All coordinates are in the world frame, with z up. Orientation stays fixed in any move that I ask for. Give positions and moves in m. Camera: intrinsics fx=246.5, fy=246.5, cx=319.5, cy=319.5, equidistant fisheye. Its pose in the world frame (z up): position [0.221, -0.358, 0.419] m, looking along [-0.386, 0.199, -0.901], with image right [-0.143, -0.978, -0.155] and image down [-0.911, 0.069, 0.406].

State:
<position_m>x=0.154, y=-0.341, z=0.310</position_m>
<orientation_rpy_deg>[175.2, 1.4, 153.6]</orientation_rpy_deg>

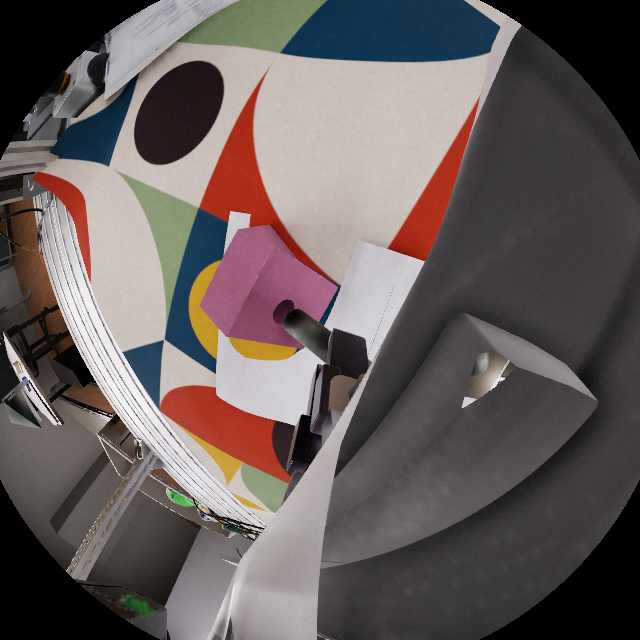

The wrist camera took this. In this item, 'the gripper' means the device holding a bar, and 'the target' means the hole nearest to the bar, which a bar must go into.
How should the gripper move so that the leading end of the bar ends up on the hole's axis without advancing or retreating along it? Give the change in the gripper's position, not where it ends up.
x=0.002, y=0.000, z=0.001

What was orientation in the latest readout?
[175.2, 1.4, 153.6]
